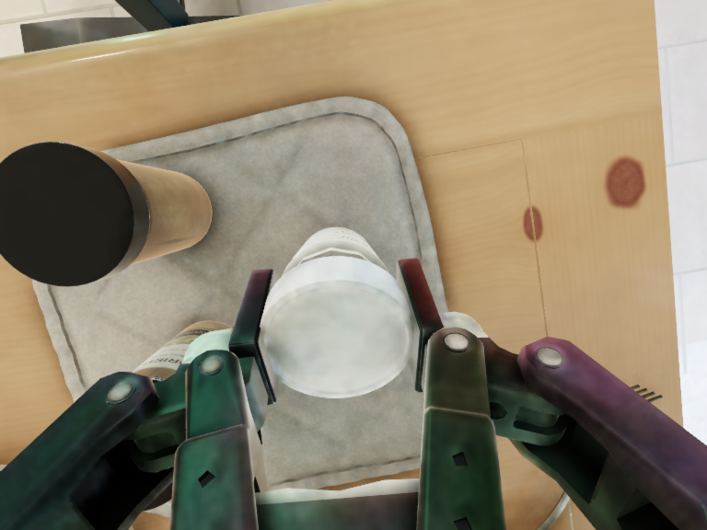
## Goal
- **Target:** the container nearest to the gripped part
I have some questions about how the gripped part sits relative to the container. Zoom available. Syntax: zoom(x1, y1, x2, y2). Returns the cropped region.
zoom(210, 160, 460, 410)
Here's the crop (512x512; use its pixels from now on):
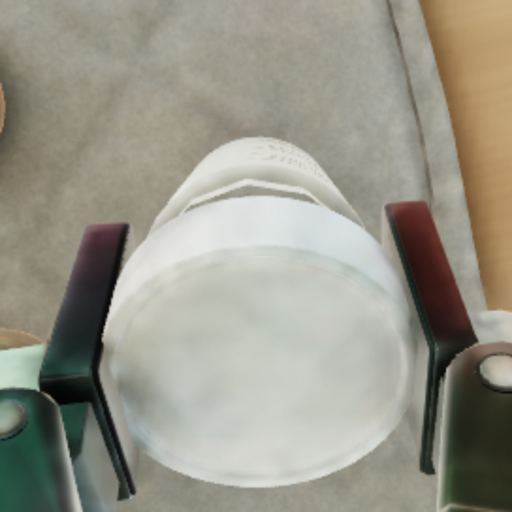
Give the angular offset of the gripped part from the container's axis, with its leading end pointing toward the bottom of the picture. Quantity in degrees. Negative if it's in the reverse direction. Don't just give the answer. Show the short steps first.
Leading end at (260, 321)
10 mm back along its center line: (261, 369)
If it were straight, that would be at (261, 343)
The difference has a component of 27.8 px toward the bottom of the picture
At about 7.35 px/mm, that's 27.8 / 7.35 = 3.8 mm
Its tail end leans asin(3.8 / 10) = 22° that way, so its leading end points toward the top of the picture
Answer: -22
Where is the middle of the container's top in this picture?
(258, 299)
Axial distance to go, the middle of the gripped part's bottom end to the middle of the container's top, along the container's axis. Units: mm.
Hard to tell when looking along the axis: roughly 8 to 22 mm. A side view would settle it.
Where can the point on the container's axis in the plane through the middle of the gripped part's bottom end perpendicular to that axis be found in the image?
(258, 319)
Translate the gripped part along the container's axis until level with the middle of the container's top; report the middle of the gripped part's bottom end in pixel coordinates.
(259, 302)
